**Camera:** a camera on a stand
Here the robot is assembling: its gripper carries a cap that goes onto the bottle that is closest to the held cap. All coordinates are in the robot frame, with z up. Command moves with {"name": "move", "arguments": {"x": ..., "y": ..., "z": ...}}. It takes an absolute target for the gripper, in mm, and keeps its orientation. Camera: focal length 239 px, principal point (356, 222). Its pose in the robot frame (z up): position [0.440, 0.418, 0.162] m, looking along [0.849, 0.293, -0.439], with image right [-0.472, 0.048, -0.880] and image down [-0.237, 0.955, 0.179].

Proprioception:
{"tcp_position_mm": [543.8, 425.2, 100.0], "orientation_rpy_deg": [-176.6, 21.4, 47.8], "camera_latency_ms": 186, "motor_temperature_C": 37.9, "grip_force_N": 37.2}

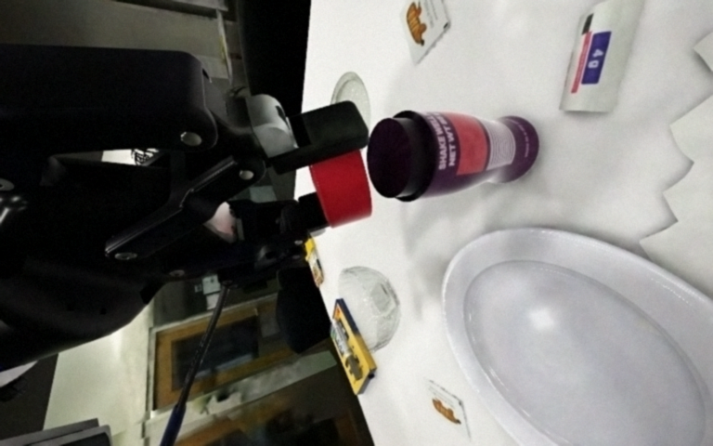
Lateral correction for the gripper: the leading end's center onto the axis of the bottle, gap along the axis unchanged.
{"name": "move", "arguments": {"x": 549.8, "y": 422.5, "z": 100.0}}
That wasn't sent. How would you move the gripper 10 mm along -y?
{"name": "move", "arguments": {"x": 543.8, "y": 415.2, "z": 100.0}}
